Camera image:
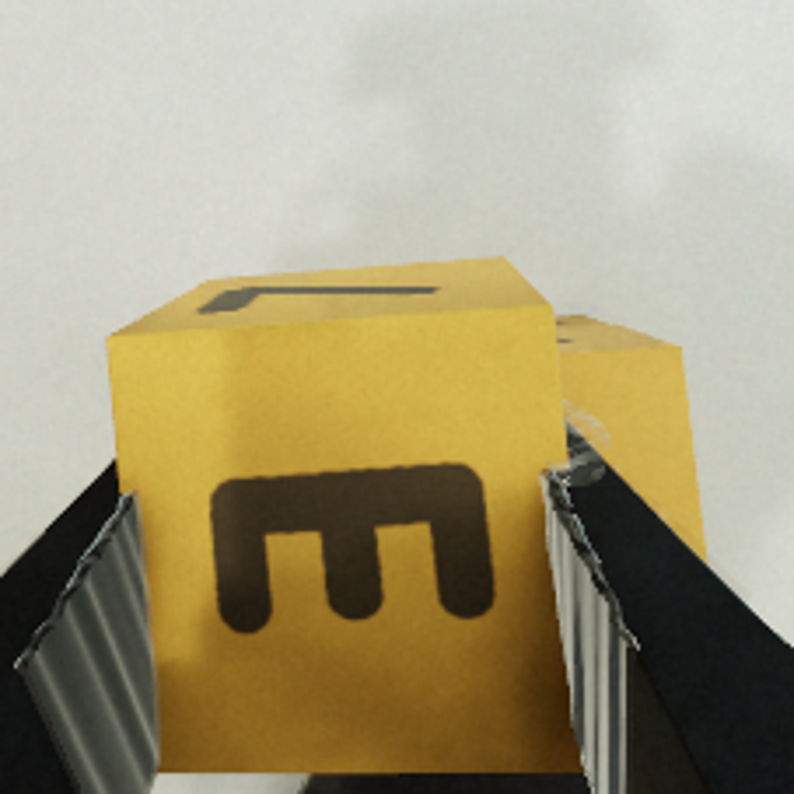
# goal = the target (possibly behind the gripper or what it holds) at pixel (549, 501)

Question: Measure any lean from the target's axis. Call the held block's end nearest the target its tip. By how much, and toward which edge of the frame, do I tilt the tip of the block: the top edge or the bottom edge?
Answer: 6.0° toward the bottom edge

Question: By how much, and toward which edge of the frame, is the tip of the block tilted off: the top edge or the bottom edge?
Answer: 6.0° toward the top edge

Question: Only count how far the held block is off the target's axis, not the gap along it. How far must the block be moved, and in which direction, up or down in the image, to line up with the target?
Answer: 15.3 mm down

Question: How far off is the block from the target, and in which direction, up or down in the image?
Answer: 15.3 mm up

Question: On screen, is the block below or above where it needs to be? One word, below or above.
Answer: above

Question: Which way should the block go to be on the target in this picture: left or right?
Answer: right
